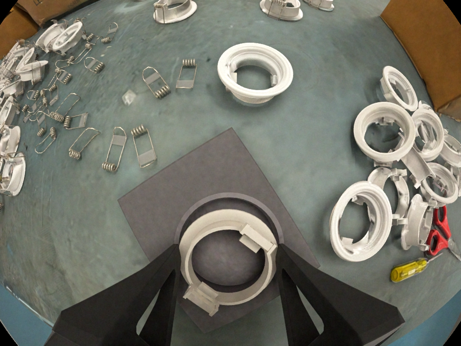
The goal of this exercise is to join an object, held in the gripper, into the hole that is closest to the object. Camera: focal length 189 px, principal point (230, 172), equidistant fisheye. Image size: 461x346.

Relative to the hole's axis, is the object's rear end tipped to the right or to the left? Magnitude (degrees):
0 degrees
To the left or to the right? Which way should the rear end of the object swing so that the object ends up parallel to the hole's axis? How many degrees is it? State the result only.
0 degrees
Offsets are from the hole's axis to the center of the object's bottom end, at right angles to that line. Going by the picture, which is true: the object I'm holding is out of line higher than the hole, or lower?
lower
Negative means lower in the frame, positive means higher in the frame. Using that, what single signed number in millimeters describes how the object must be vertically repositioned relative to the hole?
+6.2 mm
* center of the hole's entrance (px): (229, 248)
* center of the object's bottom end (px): (228, 258)
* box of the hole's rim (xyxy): [179, 197, 279, 293]
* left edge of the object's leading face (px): (178, 256)
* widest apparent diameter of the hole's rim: 101 px
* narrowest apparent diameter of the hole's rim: 96 px
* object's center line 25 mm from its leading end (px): (228, 273)
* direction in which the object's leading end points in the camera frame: [-0.01, 0.15, 0.99]
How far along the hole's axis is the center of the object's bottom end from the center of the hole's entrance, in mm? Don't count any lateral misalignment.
Hard to tell from nearly end-on: roughly 0 to 7 mm. A look from the side would settle it.
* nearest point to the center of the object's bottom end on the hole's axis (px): (229, 249)
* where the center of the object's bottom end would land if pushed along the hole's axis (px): (228, 257)
